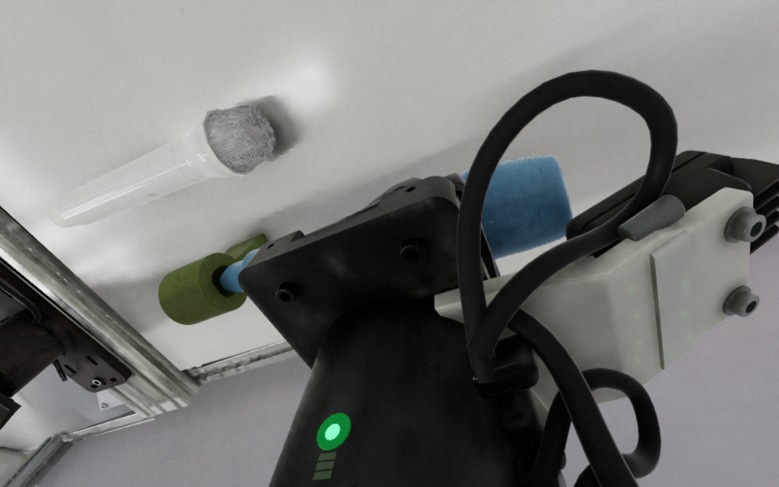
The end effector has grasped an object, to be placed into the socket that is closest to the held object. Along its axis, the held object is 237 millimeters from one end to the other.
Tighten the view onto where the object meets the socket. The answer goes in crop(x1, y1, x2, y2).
crop(170, 220, 270, 320)
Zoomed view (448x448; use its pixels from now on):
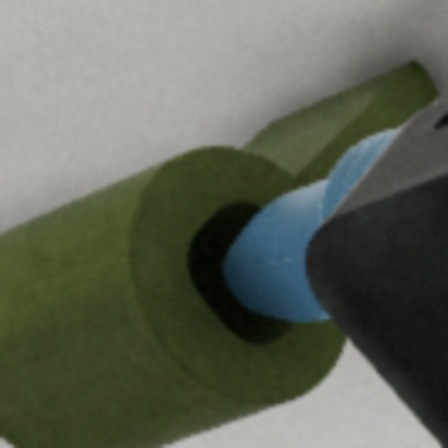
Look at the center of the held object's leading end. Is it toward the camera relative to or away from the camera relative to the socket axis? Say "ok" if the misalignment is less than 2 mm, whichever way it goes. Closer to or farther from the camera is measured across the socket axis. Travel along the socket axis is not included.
ok
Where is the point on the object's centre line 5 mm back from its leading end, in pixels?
(285, 260)
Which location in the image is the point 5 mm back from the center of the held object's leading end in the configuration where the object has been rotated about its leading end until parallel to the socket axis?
(289, 256)
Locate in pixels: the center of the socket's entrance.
(252, 272)
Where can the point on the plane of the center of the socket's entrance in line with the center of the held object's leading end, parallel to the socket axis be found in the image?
(252, 271)
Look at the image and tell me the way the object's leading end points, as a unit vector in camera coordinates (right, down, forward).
[-0.86, 0.21, 0.47]
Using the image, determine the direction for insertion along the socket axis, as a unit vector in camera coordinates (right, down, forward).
[-0.90, 0.33, 0.29]
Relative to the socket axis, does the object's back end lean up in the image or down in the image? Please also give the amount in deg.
down, 5 degrees
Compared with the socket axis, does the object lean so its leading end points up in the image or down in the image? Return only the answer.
up
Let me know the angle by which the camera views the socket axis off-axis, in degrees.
47 degrees
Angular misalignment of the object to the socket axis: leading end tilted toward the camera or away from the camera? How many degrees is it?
away, 12 degrees
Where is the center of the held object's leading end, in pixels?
(267, 265)
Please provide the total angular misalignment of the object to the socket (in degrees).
13 degrees
